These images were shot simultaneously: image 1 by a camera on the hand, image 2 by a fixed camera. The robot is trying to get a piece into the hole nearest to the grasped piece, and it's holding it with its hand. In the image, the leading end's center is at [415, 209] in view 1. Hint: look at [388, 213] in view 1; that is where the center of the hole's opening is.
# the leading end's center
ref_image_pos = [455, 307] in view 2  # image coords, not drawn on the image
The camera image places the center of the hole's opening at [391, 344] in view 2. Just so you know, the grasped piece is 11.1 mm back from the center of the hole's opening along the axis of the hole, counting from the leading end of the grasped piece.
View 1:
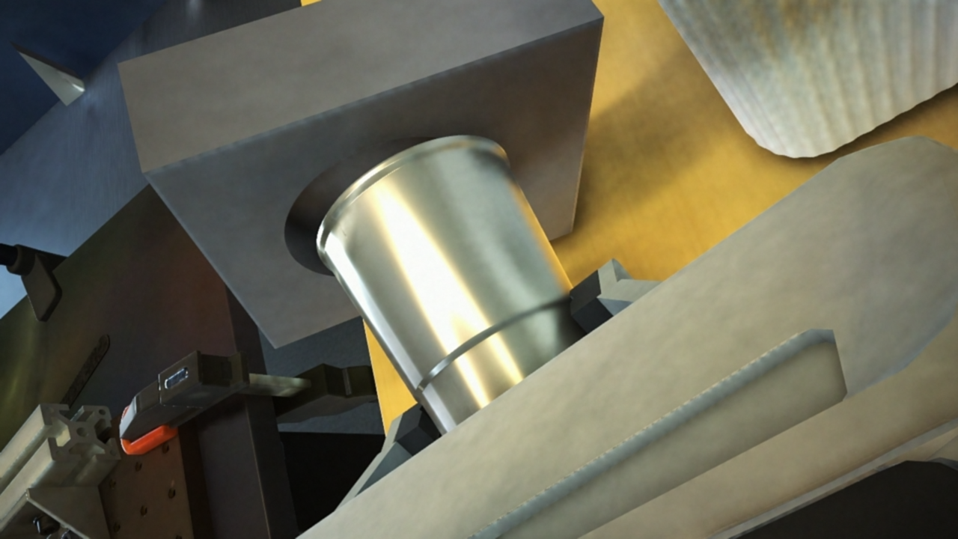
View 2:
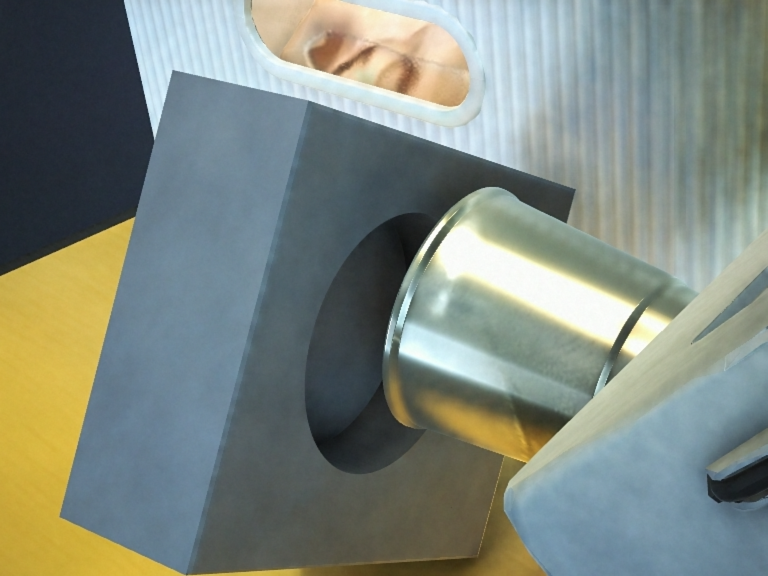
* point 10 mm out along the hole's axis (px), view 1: [399, 237]
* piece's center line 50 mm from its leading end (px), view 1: [495, 346]
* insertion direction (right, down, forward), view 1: [-0.40, -0.79, 0.47]
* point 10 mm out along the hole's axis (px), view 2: [423, 354]
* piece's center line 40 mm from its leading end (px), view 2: [594, 364]
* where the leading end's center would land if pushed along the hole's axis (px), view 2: [419, 297]
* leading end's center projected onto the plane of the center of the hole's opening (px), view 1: [403, 182]
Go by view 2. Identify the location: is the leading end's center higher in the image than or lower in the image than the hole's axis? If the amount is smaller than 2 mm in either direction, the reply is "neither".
higher
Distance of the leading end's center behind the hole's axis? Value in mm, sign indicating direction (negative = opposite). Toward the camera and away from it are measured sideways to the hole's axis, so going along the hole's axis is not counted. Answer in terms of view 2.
5.8
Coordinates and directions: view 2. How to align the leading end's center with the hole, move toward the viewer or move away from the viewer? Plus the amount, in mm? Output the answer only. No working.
toward, 5.8 mm
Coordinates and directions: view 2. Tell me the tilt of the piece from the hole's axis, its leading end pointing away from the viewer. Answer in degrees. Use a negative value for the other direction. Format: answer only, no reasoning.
-6
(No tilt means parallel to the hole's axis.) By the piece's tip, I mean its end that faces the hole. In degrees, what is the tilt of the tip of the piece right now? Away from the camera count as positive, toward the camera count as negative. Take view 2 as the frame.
-6°
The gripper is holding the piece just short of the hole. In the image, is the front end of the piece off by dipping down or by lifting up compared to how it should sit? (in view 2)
up
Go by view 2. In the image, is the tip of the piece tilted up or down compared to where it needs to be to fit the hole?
up
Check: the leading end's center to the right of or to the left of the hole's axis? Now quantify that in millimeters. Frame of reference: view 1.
right, 8.3 mm
